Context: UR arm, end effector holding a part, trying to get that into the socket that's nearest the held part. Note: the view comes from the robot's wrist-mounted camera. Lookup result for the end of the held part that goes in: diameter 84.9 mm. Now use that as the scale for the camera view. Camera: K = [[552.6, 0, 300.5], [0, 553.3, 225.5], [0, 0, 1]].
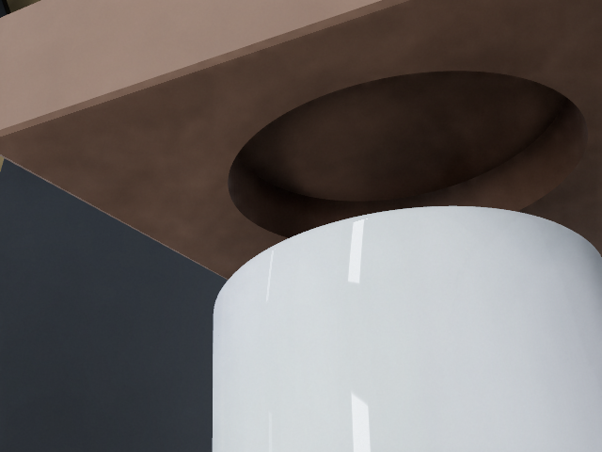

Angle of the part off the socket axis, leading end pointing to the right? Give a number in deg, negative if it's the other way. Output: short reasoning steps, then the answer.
Leading end at (401, 312)
20 mm back along its center line: (415, 401)
If it were straight, that would be at (414, 404)
The difference has a component of 1.7 px to the right
At about 4.81 px/mm, that's 1.7 / 4.81 = 0.4 mm
Its back end leans asin(0.4 / 20) = 1° that way, so its leading end points to the left
Answer: -1
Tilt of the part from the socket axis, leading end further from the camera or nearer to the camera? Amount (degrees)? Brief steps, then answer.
If it were straight, the part would be seen about 76° from end-on
It's seen about 66° from end-on
Its back end leans 76 - 66 = 10° nearer to the camera, so its leading end points further from the camera
Answer: 10 deg further
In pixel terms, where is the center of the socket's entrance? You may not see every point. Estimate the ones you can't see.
(400, 183)
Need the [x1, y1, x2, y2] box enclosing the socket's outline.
[227, 71, 587, 246]
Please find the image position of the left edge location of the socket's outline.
(236, 208)
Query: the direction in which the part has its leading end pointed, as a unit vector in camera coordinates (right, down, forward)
[-0.04, -0.83, 0.56]
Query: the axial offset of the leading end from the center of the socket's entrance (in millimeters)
32.8
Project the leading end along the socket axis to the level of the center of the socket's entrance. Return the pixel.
(384, 185)
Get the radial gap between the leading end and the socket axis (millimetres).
4.0
